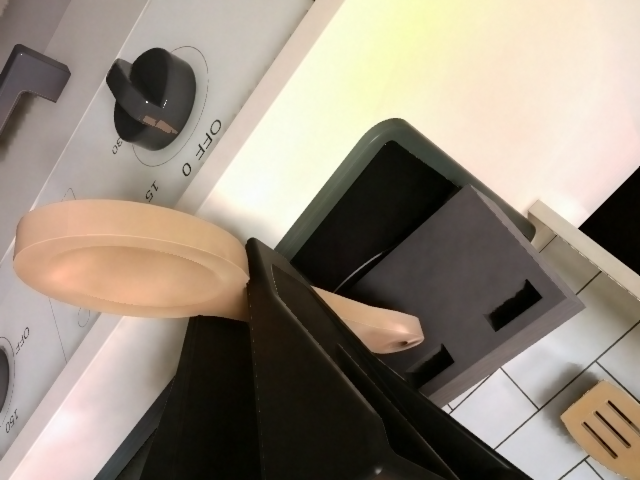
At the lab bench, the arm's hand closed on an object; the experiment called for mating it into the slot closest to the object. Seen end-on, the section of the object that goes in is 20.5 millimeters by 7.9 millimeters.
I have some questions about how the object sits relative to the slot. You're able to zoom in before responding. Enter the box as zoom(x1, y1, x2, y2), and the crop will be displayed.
zoom(320, 250, 520, 450)
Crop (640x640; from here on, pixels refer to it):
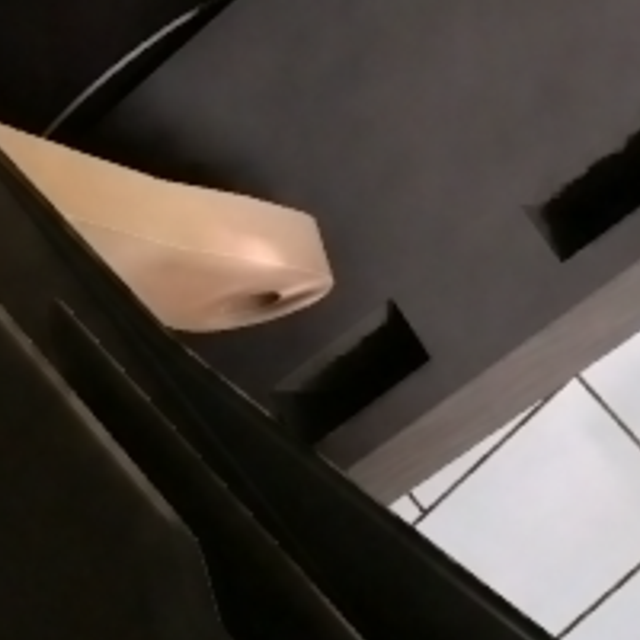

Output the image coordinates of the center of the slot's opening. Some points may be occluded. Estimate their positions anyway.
(346, 375)

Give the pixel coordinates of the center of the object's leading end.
(281, 283)

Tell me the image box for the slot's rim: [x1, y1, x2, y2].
[267, 297, 431, 452]

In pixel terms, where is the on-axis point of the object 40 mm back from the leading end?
(109, 234)

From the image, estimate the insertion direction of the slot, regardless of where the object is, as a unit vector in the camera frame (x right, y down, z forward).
[0.62, 0.20, 0.76]

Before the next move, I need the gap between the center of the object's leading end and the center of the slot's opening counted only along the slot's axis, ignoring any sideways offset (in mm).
8 mm

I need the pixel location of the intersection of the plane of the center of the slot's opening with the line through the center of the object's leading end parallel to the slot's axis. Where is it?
(311, 286)

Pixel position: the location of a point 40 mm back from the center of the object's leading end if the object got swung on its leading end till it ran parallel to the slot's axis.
(102, 263)

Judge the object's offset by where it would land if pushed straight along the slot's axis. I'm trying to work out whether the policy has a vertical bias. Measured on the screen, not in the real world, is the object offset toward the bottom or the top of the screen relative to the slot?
Top

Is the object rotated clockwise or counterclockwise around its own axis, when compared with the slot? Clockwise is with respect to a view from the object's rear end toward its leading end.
clockwise

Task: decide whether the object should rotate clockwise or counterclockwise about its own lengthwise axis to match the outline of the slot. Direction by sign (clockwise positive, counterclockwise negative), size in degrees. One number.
-15

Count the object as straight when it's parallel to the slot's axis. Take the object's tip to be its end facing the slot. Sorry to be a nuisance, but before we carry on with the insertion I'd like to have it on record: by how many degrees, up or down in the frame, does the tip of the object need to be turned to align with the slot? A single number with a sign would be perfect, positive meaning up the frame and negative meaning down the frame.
+5°

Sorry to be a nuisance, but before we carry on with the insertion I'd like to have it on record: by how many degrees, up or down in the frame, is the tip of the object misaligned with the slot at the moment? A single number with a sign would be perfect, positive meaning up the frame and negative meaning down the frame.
-5°

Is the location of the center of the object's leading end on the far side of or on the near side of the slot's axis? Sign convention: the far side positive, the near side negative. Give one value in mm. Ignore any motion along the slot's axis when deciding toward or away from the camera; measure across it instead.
5

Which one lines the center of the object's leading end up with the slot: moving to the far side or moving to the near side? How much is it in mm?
near side, 5 mm

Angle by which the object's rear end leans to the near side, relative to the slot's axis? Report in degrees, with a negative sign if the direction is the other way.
1
